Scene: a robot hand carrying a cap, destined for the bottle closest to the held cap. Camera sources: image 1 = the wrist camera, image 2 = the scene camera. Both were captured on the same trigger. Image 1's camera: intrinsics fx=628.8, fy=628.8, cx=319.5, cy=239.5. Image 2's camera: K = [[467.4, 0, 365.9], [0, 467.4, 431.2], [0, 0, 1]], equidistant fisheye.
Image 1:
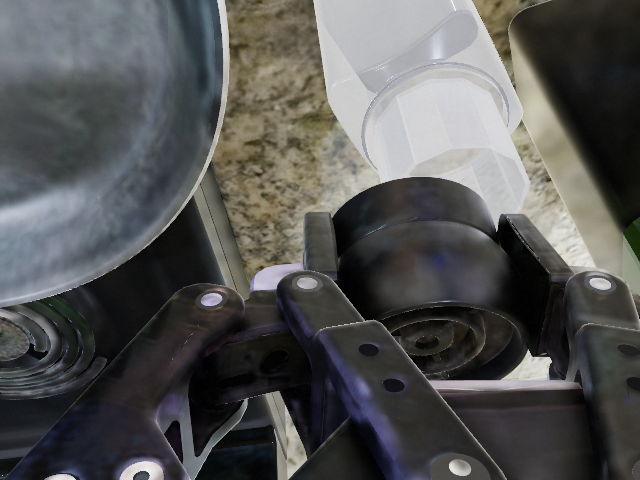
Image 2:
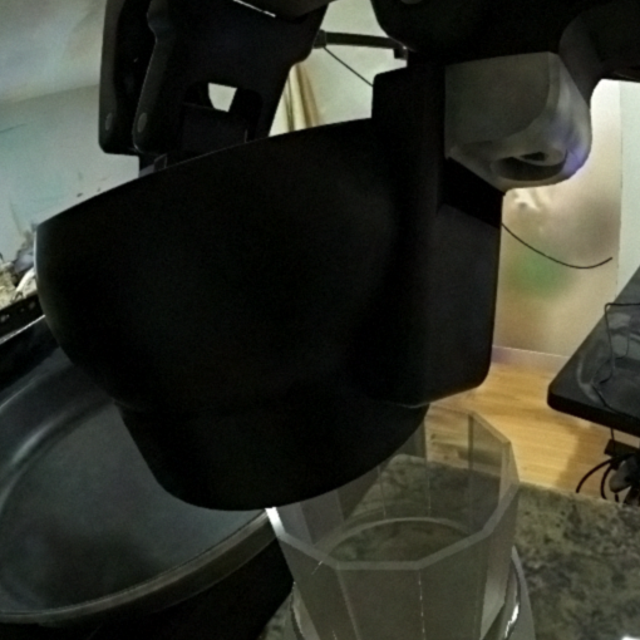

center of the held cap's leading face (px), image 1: x=407, y=236
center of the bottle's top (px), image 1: x=457, y=199
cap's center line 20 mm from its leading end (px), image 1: x=418, y=294
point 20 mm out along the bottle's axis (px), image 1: x=474, y=250
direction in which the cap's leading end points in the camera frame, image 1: [-0.05, -0.76, 0.65]
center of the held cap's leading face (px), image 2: x=284, y=403
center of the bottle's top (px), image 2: x=387, y=466
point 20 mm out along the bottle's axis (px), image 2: x=372, y=353
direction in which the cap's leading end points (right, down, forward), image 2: [0.18, 0.78, 0.59]
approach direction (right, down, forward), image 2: [0.13, 0.80, 0.58]
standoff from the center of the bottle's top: 10.2 mm
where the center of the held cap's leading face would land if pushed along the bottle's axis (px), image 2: x=298, y=453
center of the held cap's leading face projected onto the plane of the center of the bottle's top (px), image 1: x=402, y=211

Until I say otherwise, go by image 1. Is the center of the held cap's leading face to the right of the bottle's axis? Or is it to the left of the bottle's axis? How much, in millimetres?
16.3 mm left

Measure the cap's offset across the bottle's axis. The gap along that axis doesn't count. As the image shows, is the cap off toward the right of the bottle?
No

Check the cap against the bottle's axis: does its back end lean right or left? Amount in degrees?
2 deg left

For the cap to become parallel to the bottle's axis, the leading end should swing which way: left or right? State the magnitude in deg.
2 deg left

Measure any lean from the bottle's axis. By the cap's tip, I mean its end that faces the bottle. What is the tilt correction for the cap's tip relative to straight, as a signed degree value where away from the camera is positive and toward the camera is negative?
+2°

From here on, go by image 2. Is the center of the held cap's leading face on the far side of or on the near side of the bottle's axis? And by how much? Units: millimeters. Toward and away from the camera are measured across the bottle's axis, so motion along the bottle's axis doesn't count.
8.5 mm to the far side

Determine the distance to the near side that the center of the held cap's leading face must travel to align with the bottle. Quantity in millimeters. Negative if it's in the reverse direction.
+8.5

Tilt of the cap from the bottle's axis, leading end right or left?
right

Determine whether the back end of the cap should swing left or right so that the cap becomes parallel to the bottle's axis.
right
